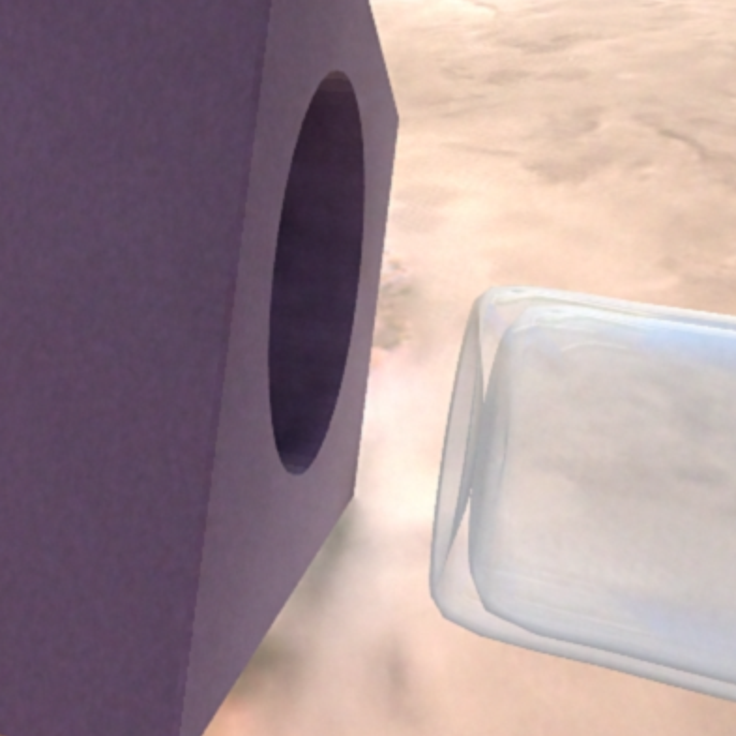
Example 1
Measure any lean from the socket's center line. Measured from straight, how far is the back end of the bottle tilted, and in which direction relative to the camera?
3°, away from the camera

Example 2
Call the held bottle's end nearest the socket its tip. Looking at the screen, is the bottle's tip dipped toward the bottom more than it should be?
No

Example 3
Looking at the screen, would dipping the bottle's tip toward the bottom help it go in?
Yes

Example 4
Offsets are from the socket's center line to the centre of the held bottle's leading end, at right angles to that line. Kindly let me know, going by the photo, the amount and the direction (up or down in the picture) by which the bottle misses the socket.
Down, 29.2 mm

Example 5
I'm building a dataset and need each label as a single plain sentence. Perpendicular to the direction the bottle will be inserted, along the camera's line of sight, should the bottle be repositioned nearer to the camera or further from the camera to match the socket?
It should be repositioned nearer to the camera.

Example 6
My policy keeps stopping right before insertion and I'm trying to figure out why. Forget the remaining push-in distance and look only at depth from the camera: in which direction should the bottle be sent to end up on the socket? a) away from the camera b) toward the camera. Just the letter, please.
b
